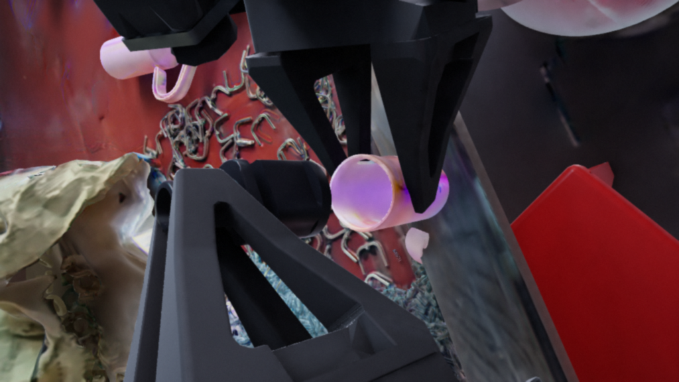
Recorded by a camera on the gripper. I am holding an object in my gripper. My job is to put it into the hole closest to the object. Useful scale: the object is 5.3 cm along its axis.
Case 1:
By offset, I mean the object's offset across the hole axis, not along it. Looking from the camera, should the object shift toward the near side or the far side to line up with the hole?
Near side
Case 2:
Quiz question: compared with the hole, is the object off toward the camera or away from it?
Away from it
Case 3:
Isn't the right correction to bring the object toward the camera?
Yes
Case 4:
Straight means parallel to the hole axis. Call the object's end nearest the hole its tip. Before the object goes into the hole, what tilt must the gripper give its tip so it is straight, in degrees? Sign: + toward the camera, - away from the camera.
-13°
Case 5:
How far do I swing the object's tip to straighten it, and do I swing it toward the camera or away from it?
13°, away from the camera
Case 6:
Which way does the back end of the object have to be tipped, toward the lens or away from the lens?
Toward the lens
